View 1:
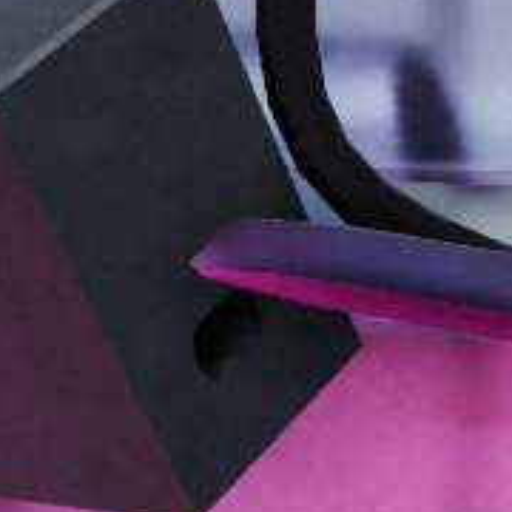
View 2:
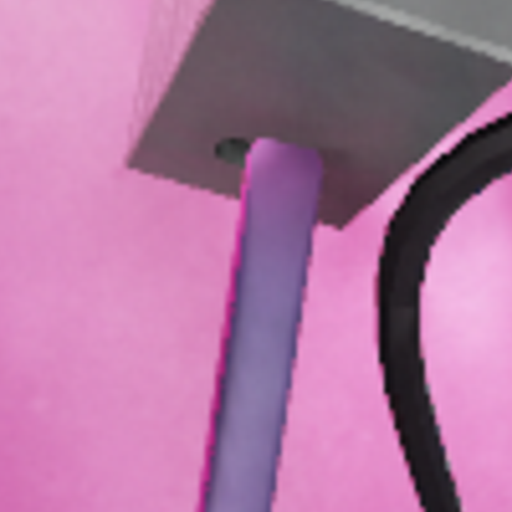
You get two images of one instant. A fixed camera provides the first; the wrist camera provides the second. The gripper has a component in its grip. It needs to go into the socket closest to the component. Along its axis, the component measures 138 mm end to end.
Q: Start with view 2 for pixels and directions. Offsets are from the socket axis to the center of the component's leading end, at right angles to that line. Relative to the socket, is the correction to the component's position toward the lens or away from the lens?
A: Away from the lens

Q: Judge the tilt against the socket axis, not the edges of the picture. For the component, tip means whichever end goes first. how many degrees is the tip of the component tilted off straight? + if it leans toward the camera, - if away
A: +11.6°

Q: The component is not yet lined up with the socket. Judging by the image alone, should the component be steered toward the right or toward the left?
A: Toward the left

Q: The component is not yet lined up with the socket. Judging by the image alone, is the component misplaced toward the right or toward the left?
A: Toward the right
